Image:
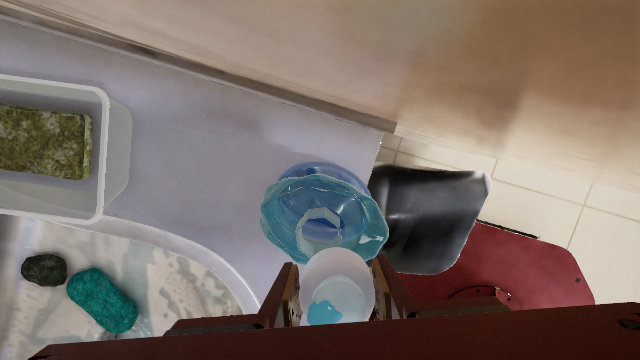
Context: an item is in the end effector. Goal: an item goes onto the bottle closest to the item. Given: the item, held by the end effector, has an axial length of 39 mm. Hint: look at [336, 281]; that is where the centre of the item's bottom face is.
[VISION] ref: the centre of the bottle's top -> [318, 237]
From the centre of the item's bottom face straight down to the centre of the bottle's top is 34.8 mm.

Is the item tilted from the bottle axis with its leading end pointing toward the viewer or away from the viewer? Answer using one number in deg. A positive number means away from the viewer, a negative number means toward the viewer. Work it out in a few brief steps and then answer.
If it were straight, the item would be seen about 22° from end-on
It's seen about 17° from end-on
Its rear end leans 22 - 17 = 5° toward the viewer, so its leading end points away from the viewer
=> 5

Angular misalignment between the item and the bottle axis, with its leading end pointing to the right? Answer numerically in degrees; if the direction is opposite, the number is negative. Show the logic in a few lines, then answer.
Leading end at [336, 281]
30 mm back along its center line: [337, 305]
If it were straight, that would be at [337, 311]
The difference has a component of 0.6 px to the left
At about 2.66 px/mm, that's 0.6 / 2.66 = 0.2 mm
Its rear end leans asin(0.2 / 30) = 0° that way
=> 0

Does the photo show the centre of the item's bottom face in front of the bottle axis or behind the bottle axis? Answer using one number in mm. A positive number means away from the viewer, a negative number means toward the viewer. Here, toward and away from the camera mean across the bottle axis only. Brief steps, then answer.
Leading end at [336, 281], bottle at [318, 237]
Gap along the axis ≈ 34.8 mm
Pushed straight on, it lands at [335, 256]
Its miss has a component of 18.1 px away from the viewer
Scale that way ≈ 1.83 px/mm
Offset = 18.1 / 1.83 = 9.9 mm
=> 9.9

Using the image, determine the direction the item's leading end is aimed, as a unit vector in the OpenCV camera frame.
[0.03, -0.06, 1.00]
